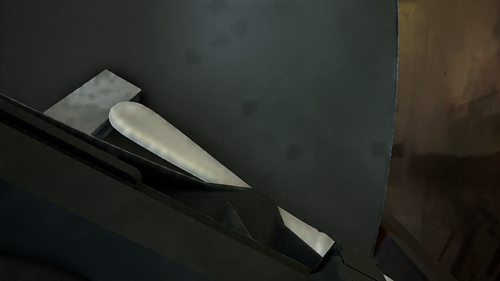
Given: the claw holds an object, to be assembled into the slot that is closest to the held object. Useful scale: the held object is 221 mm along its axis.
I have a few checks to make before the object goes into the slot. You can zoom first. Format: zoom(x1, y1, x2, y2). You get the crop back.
zoom(50, 20, 270, 240)
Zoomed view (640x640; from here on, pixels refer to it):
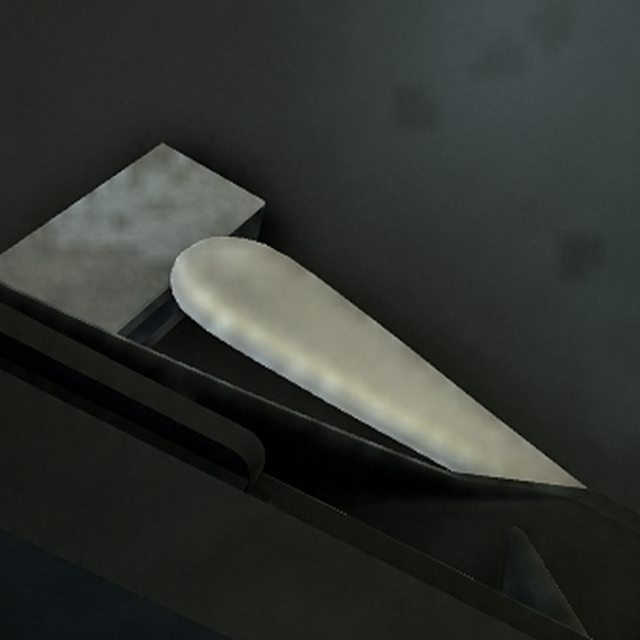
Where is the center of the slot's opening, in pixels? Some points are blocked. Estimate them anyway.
(151, 324)
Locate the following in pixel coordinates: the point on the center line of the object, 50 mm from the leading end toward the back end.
(443, 421)
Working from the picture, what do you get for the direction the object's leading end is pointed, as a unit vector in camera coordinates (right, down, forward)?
[-0.84, -0.55, 0.05]
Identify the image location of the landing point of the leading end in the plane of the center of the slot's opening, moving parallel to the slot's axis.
(183, 248)
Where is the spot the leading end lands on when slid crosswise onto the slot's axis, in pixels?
(155, 326)
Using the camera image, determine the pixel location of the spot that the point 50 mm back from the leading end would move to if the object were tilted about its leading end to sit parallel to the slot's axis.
(456, 403)
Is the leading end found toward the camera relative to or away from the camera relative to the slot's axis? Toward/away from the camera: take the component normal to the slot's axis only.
Toward
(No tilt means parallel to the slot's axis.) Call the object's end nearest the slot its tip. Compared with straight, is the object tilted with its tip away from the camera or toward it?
It's tilted with its tip away from the camera.
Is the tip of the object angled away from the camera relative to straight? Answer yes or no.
yes
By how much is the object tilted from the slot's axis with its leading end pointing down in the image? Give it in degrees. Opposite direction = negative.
-4
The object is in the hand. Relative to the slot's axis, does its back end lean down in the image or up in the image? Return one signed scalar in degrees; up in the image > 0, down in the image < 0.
-4
